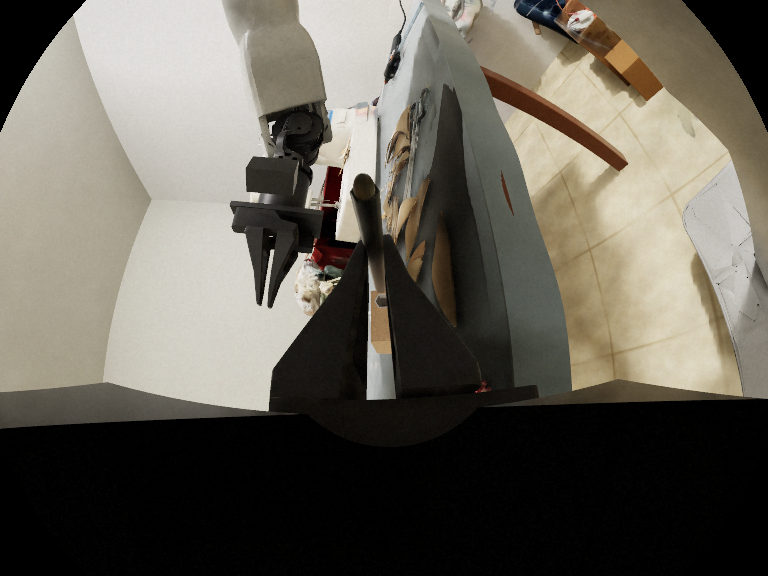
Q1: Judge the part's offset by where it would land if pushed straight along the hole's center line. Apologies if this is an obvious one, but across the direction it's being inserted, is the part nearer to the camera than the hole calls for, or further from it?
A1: nearer
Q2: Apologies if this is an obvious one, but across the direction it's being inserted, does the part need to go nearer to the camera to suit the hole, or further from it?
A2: further
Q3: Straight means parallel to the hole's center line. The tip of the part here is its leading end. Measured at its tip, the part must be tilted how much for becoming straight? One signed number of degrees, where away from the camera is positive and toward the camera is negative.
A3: -17.5°
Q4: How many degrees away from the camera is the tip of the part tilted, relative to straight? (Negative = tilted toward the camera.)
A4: 17.5°
